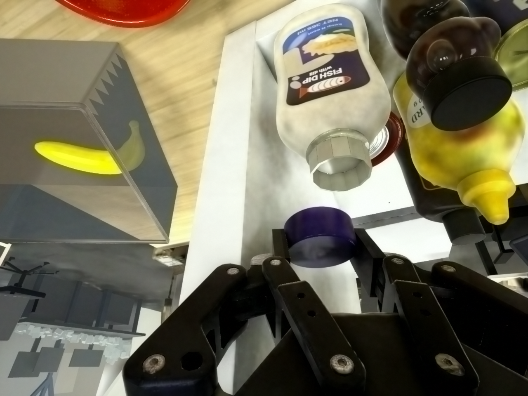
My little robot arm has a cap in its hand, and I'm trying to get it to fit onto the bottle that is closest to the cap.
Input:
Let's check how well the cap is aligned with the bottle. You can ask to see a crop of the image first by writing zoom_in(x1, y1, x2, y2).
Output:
zoom_in(260, 100, 430, 270)
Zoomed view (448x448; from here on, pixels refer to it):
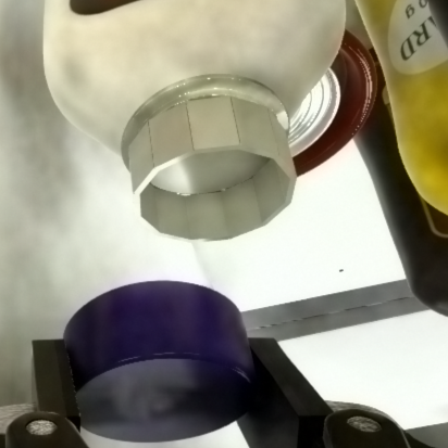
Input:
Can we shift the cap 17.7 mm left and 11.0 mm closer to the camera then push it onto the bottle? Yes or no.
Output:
No. That move goes the wrong way. Swing the cap's rear end 2 degrees left and 5 degrees farther from the camera, pivoting on its leading end. Move the cap 17.7 mm right and 11.0 mm closer to the camera. Then push it straight on.
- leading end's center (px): [150, 333]
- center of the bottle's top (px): [212, 198]
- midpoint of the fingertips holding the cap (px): [149, 375]
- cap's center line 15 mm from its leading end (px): [159, 393]
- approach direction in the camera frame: [0.01, -0.84, 0.54]
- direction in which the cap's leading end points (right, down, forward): [-0.01, -0.79, 0.61]
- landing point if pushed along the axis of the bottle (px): [140, 235]
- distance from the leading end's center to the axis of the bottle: 20.9 mm
